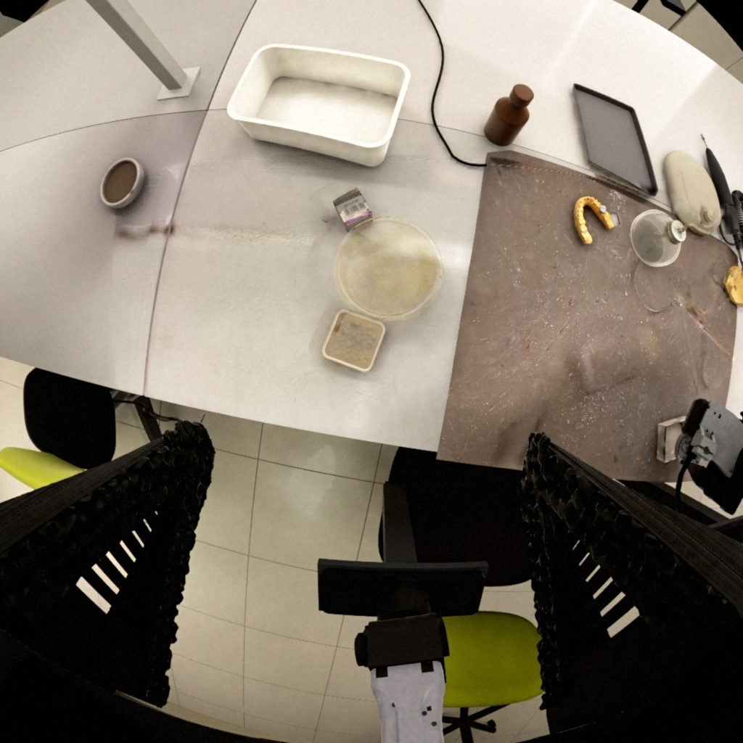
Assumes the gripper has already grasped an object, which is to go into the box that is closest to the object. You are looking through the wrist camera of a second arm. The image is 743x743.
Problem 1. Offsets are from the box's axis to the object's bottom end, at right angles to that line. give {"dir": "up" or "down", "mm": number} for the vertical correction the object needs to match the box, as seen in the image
{"dir": "up", "mm": 4}
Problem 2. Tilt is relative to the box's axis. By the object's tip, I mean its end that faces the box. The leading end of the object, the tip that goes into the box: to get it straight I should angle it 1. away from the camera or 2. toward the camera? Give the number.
2
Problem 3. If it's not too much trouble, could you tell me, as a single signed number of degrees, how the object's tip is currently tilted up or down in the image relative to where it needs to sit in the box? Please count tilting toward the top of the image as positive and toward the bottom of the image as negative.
-4°
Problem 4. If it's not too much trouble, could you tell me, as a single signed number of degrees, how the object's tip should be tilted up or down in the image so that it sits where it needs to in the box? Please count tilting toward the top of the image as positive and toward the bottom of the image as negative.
+4°
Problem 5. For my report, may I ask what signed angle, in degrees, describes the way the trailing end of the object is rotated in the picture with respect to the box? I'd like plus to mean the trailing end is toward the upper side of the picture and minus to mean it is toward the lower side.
+4°
